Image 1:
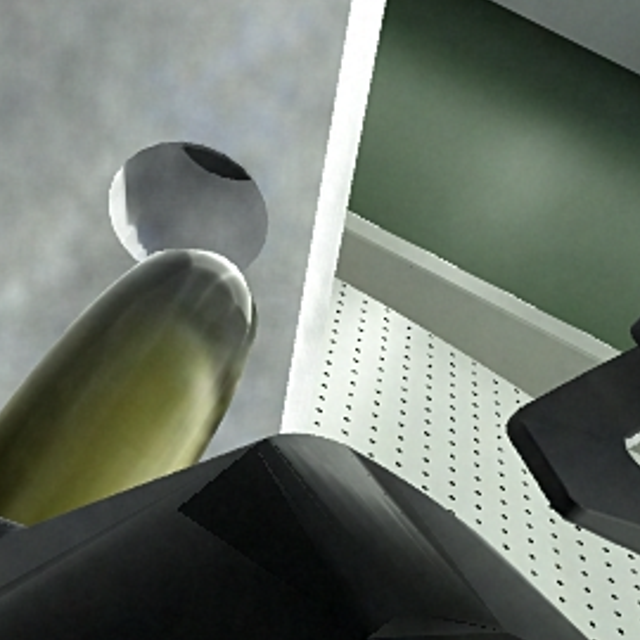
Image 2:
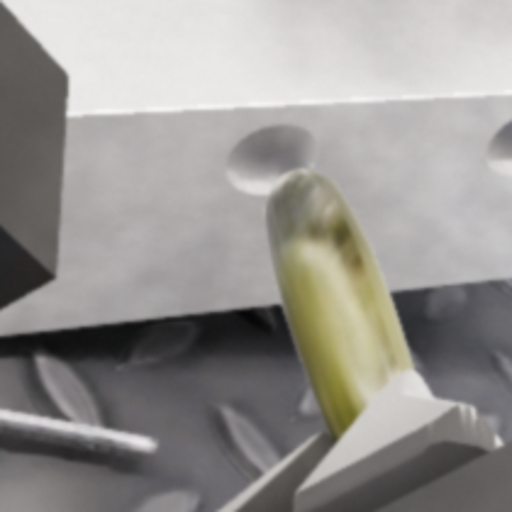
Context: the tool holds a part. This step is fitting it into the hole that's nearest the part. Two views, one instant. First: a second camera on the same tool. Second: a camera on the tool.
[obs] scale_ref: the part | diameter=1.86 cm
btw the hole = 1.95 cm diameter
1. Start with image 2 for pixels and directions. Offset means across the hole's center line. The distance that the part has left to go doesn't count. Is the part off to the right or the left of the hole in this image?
The right

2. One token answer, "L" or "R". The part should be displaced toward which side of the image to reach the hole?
L

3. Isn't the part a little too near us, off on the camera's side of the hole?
Yes

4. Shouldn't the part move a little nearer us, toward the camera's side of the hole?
No

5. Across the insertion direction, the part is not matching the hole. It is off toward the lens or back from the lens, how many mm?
Toward the lens, 5.2 mm.

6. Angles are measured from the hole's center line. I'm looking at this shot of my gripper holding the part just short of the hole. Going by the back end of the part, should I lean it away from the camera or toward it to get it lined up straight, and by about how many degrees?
Toward the camera, 9°

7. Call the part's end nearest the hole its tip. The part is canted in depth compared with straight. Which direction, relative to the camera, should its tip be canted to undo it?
Away from the camera
